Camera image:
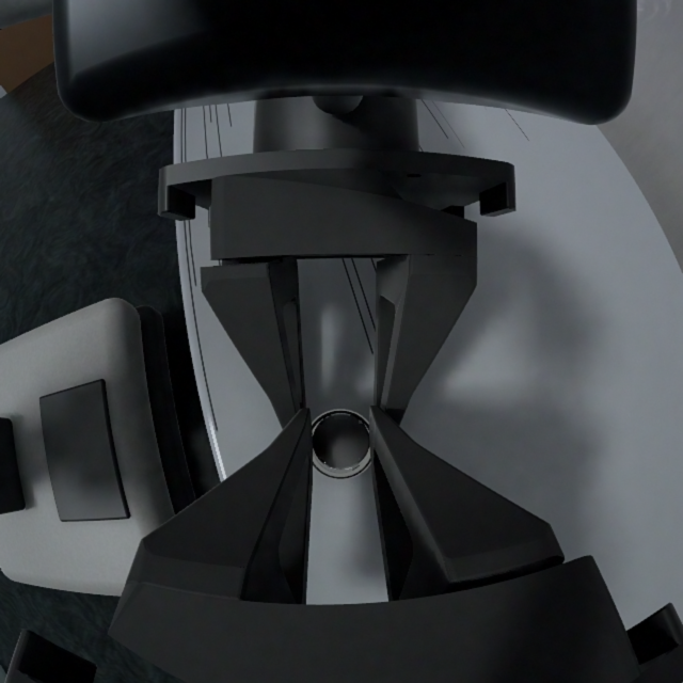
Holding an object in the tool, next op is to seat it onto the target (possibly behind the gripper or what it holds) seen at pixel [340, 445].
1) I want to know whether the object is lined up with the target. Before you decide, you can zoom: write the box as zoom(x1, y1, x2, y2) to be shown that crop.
zoom(270, 400, 400, 530)
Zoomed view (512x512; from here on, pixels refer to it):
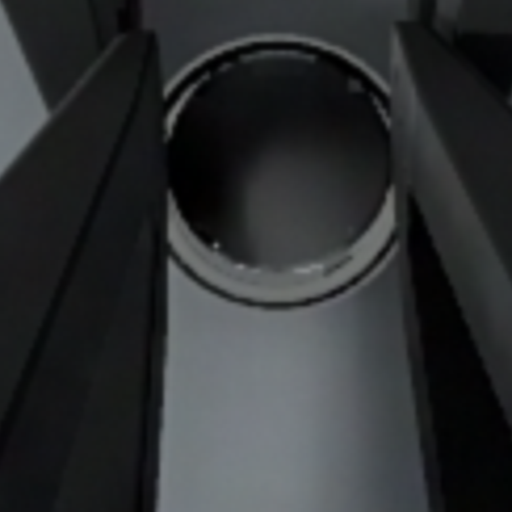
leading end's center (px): (279, 164)
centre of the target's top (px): (277, 179)
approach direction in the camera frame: [-0.02, 0.23, 0.97]
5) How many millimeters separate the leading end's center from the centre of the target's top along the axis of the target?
Hard to tell from nearly end-on: about 6 to 21 mm. A side view would settle it.
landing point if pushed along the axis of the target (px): (277, 156)
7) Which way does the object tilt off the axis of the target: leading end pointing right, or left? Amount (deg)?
Can't tell exactly from this view: probably between 22.0 degrees left and 9.0 degrees right. A closer look or another angle would help.
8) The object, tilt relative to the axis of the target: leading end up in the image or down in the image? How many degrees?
Can't tell exactly from this view: probably between 4.0 degrees up and 27.0 degrees down. I'd look again from closer, or from another side.
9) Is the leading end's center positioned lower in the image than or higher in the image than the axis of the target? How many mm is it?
higher, 2.3 mm
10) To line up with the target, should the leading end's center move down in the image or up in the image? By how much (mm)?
down, 2.3 mm
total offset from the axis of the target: 2.3 mm
